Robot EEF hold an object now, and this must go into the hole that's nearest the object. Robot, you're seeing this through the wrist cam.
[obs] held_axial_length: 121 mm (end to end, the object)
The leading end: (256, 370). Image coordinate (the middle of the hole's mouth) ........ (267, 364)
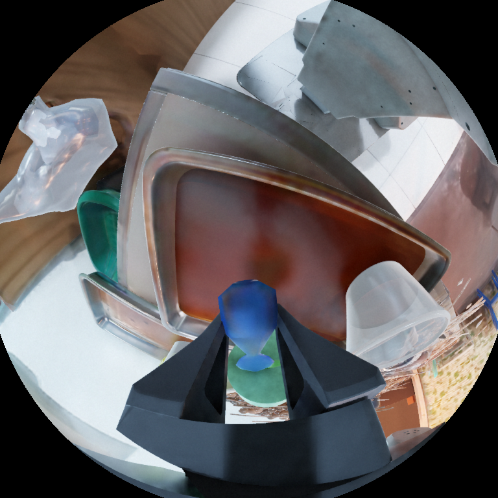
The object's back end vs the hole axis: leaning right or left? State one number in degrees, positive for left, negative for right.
0
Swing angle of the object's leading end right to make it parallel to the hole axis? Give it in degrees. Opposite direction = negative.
0
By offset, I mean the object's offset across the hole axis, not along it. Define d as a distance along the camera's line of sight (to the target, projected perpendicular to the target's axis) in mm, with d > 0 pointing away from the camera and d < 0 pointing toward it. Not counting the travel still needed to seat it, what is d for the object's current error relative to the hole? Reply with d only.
-5.3
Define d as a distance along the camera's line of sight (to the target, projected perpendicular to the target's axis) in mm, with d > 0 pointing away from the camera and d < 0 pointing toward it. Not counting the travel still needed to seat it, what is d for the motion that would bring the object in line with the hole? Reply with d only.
5.3
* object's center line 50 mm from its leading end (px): (253, 351)
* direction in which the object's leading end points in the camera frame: [0.06, 0.82, 0.57]
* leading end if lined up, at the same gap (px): (267, 364)
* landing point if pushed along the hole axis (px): (256, 370)
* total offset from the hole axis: 12.2 mm
